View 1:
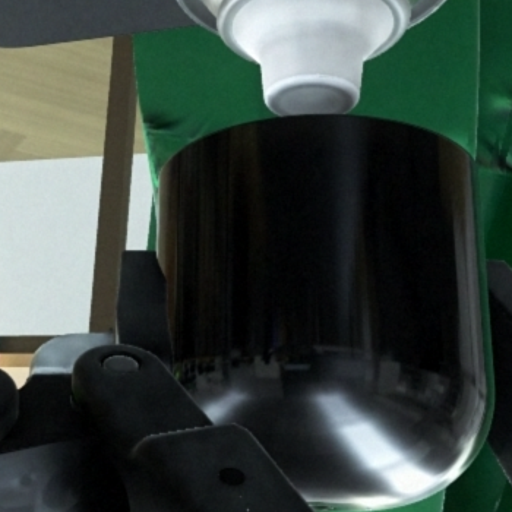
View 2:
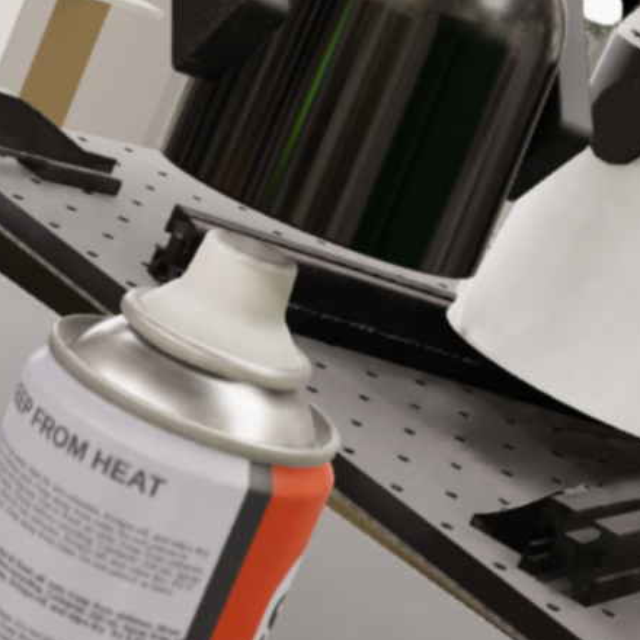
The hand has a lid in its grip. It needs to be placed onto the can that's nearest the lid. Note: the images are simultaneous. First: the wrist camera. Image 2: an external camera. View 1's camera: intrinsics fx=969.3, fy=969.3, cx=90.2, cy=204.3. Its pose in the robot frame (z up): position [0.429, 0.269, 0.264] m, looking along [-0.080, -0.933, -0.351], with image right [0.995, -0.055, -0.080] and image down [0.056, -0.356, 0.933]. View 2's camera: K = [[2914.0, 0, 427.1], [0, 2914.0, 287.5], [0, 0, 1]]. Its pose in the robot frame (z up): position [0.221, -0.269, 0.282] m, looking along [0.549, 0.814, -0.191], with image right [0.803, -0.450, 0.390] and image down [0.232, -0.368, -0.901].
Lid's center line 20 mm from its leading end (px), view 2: [365, 91]
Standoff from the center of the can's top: 10.9 mm

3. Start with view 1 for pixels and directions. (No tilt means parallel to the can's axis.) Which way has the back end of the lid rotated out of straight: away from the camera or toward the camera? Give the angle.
Toward the camera, 2°

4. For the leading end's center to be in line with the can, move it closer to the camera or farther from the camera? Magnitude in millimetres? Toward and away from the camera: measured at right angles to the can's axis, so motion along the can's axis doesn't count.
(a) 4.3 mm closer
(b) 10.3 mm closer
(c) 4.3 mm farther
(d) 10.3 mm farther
b

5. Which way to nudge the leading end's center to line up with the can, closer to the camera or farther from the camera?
Closer
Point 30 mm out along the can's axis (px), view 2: [326, 74]

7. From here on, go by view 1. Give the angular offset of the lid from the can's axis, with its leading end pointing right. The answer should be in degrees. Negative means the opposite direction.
-1

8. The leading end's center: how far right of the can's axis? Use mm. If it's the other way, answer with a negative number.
0.3
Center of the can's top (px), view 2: [254, 247]
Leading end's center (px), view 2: [317, 209]
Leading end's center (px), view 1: [313, 187]
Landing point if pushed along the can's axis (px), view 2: [290, 273]
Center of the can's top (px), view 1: [311, 103]
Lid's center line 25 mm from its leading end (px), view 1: [315, 327]
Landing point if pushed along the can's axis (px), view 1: [313, 129]
